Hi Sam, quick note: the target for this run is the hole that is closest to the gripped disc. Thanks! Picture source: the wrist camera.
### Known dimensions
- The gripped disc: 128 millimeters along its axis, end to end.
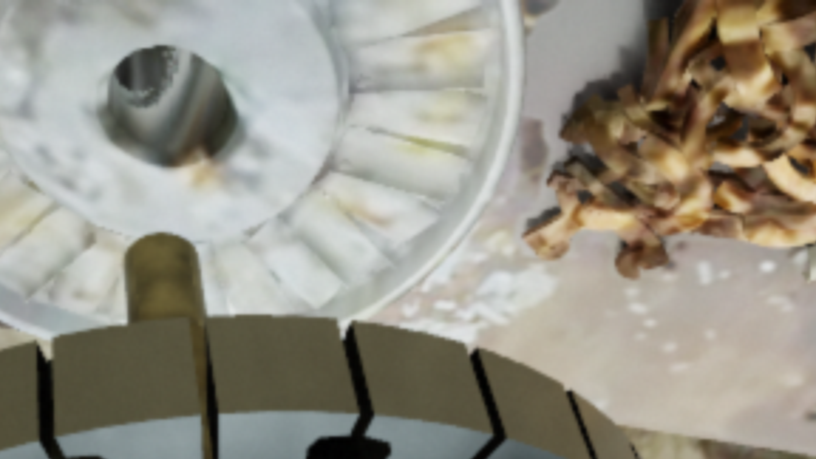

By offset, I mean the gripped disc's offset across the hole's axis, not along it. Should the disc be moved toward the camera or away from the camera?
toward the camera
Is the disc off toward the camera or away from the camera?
away from the camera
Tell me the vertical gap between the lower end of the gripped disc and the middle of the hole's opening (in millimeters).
33.4
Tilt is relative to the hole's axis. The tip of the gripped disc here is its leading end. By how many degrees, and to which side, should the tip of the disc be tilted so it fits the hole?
6.9° to the right
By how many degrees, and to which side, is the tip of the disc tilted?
6.9° to the left
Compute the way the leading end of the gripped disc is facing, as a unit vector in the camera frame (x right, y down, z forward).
[-0.16, -0.80, 0.58]
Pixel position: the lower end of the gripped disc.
x=161, y=261
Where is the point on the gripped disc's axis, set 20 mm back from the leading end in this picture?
x=170, y=344
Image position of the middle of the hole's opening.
x=166, y=108
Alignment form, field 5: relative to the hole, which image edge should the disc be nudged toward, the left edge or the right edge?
Left edge
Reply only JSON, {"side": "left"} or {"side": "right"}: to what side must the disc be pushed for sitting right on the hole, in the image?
{"side": "left"}
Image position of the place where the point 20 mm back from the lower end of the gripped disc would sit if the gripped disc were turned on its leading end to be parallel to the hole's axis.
x=155, y=344
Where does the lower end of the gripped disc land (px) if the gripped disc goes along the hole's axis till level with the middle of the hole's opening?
x=169, y=141
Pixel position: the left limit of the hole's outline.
x=97, y=100
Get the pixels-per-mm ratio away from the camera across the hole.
4.7
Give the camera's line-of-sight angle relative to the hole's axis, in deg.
35.1
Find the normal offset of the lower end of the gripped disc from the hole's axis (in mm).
7.1
